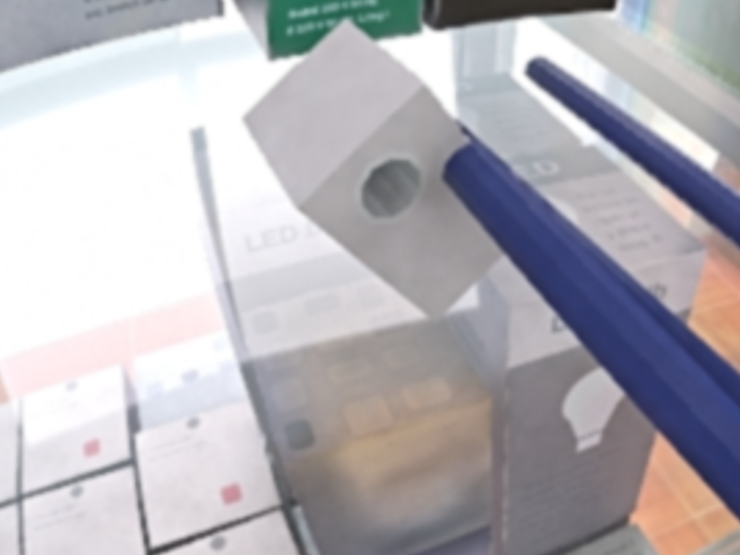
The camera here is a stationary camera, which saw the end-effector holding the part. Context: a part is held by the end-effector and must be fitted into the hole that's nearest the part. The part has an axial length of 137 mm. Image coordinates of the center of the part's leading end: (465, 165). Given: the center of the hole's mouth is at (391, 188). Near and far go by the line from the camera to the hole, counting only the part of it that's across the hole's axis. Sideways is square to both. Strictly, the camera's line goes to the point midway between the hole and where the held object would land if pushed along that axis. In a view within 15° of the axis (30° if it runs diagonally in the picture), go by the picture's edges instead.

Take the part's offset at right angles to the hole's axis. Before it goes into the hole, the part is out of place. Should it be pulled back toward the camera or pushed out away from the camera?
Pulled back
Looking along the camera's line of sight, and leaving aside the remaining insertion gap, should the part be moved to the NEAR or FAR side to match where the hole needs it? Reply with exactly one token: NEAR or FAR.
NEAR
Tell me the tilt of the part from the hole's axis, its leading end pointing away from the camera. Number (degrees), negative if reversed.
-9
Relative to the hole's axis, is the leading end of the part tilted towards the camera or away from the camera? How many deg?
towards, 9°
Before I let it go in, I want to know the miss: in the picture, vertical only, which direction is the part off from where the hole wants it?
Up
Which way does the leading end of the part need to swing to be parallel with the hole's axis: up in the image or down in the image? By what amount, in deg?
down, 4°
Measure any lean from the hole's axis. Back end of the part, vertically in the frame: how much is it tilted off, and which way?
4°, down
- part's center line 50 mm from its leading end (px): (700, 422)
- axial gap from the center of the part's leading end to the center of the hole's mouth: 2.0 mm
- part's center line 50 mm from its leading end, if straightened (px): (709, 384)
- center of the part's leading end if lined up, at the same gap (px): (397, 195)
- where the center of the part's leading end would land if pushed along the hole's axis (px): (459, 159)
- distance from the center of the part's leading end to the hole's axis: 11.1 mm
